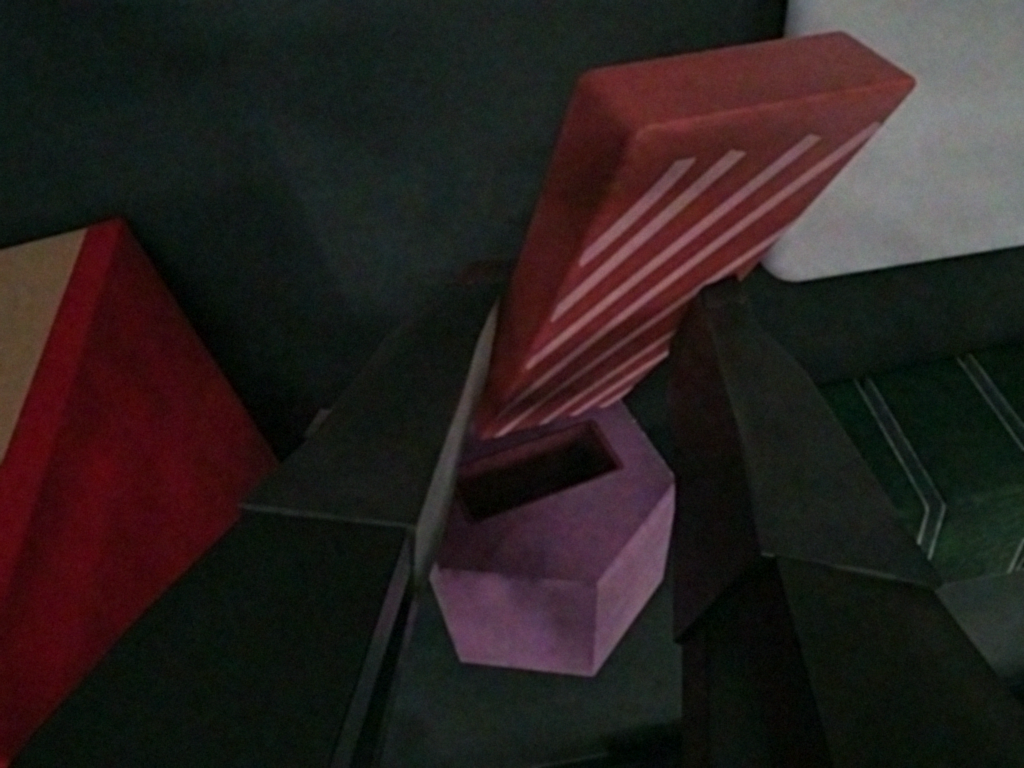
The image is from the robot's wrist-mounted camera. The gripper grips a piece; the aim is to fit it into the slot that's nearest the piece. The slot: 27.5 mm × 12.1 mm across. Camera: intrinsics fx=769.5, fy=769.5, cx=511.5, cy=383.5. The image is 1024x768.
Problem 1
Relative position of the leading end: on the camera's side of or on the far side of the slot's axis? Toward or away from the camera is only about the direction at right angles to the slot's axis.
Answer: far side
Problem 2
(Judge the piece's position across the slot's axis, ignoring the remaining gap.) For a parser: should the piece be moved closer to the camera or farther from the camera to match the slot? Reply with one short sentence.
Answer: It should be moved closer to the camera.
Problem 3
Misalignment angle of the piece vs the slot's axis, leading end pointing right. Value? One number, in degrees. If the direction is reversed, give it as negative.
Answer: -12
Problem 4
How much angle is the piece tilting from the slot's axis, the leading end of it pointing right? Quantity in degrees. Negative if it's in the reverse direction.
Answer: -12
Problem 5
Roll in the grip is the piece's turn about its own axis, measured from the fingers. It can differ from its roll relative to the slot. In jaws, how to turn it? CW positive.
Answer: +26°
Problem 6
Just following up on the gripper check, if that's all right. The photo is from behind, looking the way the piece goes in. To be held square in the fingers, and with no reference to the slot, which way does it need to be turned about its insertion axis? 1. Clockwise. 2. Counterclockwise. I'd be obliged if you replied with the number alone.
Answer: 1
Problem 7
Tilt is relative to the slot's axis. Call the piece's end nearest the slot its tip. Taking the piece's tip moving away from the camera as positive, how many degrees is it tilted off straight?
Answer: 26°
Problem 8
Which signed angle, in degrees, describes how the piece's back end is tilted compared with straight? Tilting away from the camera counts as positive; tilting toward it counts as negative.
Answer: -26°
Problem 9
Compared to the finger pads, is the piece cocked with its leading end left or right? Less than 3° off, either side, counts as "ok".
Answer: left
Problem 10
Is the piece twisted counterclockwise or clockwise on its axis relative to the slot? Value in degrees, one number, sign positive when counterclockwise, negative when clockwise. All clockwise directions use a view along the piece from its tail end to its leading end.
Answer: -2
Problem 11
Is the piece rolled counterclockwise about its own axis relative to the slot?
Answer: no
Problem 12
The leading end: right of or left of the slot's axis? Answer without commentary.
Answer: right
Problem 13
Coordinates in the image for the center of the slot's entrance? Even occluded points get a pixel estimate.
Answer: [534, 469]
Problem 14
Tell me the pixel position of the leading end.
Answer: [539, 399]
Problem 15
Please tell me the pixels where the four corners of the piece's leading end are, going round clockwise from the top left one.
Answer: [462, 393], [596, 358], [614, 404], [478, 442]
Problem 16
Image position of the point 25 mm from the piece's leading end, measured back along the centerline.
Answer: [576, 343]
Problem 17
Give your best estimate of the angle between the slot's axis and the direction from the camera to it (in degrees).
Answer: 38
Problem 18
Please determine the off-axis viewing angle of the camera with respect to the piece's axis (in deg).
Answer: 21
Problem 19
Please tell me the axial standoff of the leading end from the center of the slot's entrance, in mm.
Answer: 14.7
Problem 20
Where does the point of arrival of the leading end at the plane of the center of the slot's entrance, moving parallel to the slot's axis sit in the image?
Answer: [541, 454]
